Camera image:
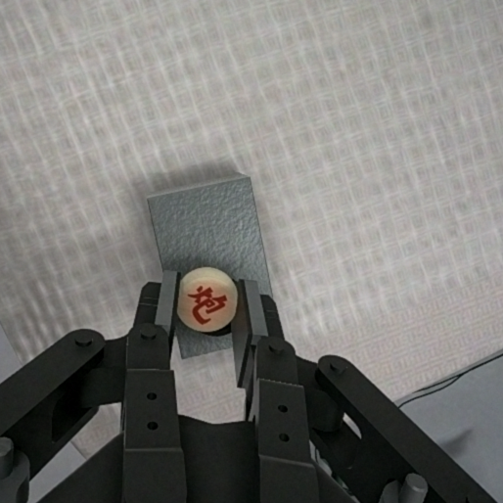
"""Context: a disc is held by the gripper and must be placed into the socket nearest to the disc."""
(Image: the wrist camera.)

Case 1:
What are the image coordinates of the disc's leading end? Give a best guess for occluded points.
[206, 292]
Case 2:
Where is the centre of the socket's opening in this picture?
[217, 306]
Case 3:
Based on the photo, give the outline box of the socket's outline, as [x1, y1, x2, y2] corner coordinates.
[186, 275, 248, 336]
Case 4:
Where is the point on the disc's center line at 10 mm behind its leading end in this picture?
[206, 305]
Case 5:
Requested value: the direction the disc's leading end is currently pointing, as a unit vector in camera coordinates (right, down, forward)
[-0.04, -0.30, 0.95]
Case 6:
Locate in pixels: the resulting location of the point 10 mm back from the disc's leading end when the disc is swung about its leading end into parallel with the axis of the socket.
[208, 300]
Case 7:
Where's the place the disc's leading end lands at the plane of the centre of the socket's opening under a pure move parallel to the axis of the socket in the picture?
[204, 287]
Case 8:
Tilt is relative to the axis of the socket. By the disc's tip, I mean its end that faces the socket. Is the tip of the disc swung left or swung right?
It's swung right.
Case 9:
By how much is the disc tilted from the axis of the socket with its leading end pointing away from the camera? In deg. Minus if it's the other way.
-10
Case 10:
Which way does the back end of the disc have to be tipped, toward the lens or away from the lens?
Toward the lens
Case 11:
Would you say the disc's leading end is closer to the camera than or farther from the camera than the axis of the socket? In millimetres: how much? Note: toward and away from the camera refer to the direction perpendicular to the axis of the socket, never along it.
closer, 9.1 mm
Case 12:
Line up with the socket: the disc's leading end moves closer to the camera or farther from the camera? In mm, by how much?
farther, 9.1 mm
